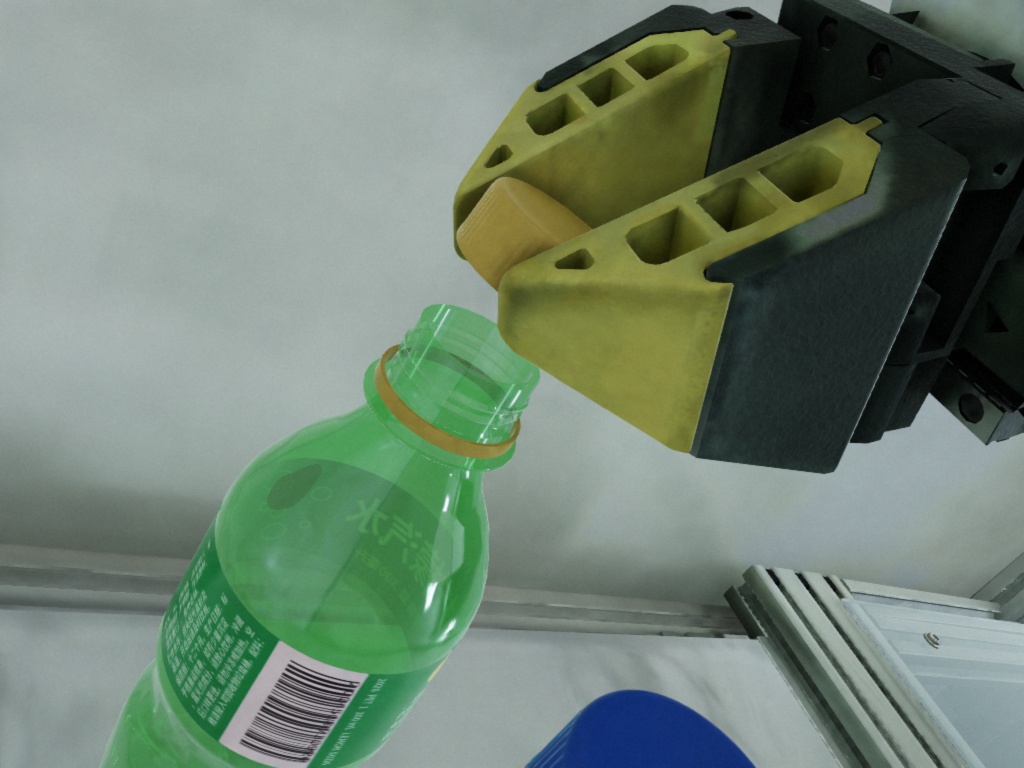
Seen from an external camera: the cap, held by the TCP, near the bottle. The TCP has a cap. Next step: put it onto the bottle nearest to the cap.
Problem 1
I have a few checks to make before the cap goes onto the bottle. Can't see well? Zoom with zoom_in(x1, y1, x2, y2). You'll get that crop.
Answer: zoom_in(380, 130, 700, 450)
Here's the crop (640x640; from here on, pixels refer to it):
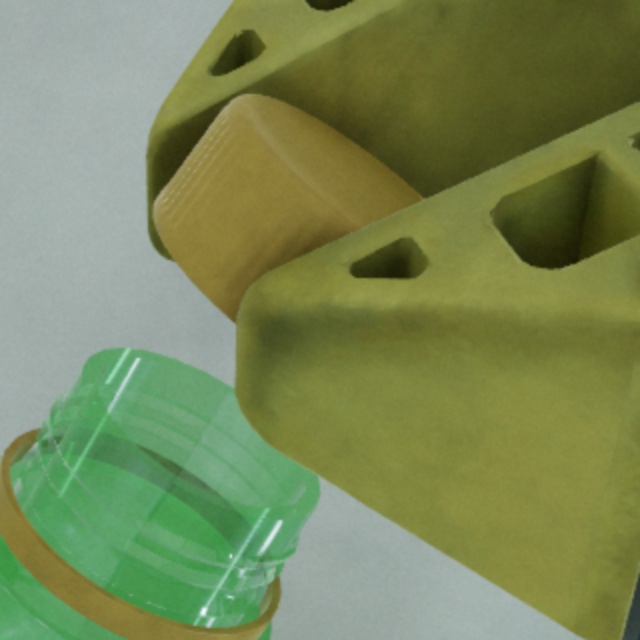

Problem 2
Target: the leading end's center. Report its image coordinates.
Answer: [286, 298]

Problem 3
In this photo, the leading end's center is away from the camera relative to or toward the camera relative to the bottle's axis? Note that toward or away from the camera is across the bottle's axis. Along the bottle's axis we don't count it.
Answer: away

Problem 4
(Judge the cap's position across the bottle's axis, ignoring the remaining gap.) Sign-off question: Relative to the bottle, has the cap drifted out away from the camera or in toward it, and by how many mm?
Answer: Out away from the camera, 8 mm

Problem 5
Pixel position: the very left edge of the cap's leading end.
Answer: [156, 199]

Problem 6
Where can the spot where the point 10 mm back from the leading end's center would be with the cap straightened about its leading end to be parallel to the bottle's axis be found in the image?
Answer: [341, 208]

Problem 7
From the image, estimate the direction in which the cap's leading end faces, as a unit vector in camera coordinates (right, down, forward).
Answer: [-0.58, 0.71, 0.40]

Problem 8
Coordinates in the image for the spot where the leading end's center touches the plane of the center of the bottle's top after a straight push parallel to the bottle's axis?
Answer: [223, 401]

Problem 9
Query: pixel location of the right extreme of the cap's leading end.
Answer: [413, 395]

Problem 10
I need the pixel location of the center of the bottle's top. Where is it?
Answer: [204, 430]

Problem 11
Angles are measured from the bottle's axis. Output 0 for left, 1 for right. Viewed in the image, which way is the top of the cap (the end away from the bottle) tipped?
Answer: 1

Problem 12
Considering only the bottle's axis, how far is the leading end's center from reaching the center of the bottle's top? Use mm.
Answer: 12 mm

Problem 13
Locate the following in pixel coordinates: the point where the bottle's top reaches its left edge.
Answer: [87, 358]

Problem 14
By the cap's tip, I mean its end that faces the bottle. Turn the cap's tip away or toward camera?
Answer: away

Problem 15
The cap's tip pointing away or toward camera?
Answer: toward

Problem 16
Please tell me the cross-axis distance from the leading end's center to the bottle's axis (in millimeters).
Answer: 8 mm
